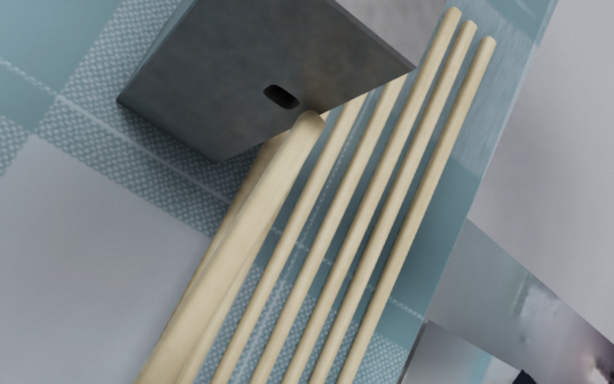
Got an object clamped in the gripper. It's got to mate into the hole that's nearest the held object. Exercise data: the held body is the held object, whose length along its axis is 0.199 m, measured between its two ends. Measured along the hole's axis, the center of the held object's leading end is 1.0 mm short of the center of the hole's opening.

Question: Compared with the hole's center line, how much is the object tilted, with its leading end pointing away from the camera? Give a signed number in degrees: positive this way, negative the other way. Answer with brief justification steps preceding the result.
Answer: If it were straight, the object would be seen about 64° from end-on
It's seen about 49° from end-on
Its back end leans 64 - 49 = 15° nearer to the camera, so its leading end points further from the camera
Answer: 15

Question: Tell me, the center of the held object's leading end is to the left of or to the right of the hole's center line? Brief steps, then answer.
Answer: Leading end at (313, 119), hole at (281, 97)
Gap along the axis ≈ 1.0 mm
Pushed straight in, it lands at (314, 116)
Its miss has a component of 38.5 px to the right
Scale that way ≈ 4.41 px/mm
Offset = 38.5 / 4.41 = 8.7 mm
Answer: Right
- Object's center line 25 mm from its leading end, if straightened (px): (265, 213)
